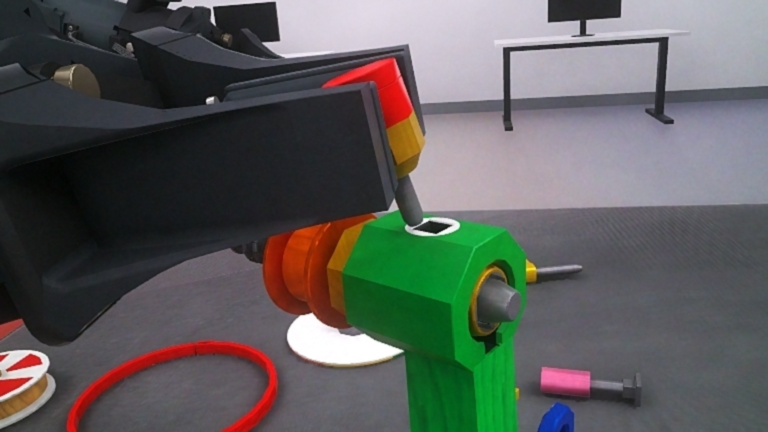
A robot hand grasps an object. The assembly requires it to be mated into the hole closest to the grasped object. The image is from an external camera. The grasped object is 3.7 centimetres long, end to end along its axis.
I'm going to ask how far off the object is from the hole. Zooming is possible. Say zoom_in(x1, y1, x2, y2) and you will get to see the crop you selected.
zoom_in(340, 150, 470, 280)
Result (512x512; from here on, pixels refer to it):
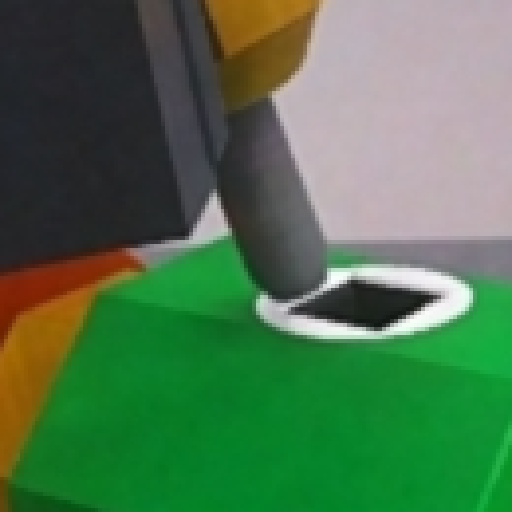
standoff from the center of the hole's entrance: 1.6 mm
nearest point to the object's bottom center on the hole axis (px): (363, 276)
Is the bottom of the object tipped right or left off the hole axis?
right
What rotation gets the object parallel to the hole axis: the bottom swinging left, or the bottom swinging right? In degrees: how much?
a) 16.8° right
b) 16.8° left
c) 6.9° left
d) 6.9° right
b
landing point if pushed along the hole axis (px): (301, 316)
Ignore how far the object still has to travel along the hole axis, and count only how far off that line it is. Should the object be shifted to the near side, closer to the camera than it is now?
No
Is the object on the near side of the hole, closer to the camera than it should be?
Yes
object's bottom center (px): (300, 291)
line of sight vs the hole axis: 71.0°
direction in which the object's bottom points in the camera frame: [0.36, 0.88, 0.32]
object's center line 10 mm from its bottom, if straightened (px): (290, 127)
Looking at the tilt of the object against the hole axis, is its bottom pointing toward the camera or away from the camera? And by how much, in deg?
away, 3.0°
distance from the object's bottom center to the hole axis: 4.3 mm
